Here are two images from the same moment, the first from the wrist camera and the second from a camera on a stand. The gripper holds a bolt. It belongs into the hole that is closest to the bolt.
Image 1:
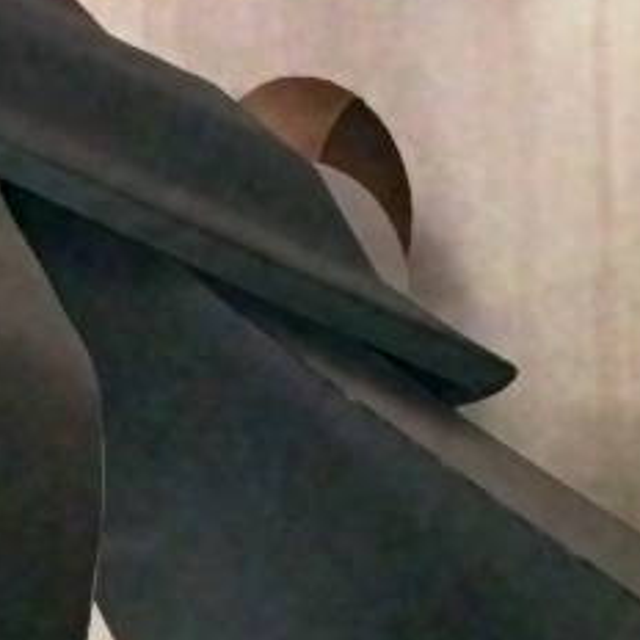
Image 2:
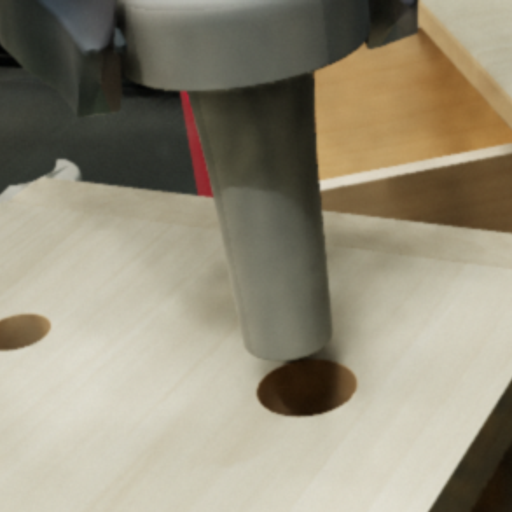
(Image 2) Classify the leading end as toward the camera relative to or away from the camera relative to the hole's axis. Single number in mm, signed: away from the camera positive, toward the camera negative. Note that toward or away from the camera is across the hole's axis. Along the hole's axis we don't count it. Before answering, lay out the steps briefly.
Image 2: leading end at [288, 338], hole at [306, 387]
Image 1: leading end at [306, 288], hole at [300, 211]
Let g be the gap along the axis, d the offset away from image 2's camera, and s the offset to the right in image 2
s ≈ -1.9 mm
In image 2 it looks 8.0 mm out along the axis: 0.84 g + 0.55 d = 8.0
In image 1 it looks 4.3 mm across the axis (down is positive): 0.89 d + 0.46 s = 4.3
Solving: g = 5.7 mm, d = 5.8 mm
So: 5.8
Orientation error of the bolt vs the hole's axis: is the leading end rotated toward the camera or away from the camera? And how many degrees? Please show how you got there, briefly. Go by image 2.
Leading end at [288, 338]
50 mm back along its center line: [239, 6]
If it were straight, that would be at [244, 8]
The difference has a component of 2.7 px away from the camera
At about 2.35 px/mm, that's 2.7 / 2.35 = 1.1 mm
Its tail end leans asin(1.1 / 50) = 1° that way, so its leading end points toward the camera
So: toward, 1 deg
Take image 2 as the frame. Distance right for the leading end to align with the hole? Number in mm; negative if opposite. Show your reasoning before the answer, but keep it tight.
Leading end at [288, 338], hole at [306, 387]
Gap along the axis ≈ 5.8 mm
Pushed straight in, it lands at [292, 368]
Its miss has a component of 11.8 px left
Scale that way ≈ 6.23 px/mm
Offset = 11.8 / 6.23 = 1.9 mm
So: 1.9
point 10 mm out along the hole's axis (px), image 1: [192, 220]
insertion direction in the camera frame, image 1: [0.63, -0.02, 0.78]
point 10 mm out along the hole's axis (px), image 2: [299, 332]
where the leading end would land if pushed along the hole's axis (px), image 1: [366, 280]
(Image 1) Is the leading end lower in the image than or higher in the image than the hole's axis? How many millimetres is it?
lower, 4.4 mm
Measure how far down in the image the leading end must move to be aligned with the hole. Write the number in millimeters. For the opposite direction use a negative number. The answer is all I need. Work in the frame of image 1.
-4.4
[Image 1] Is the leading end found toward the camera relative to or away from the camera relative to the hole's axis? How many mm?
toward, 4.3 mm
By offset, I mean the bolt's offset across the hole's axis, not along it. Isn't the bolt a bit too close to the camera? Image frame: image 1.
Yes
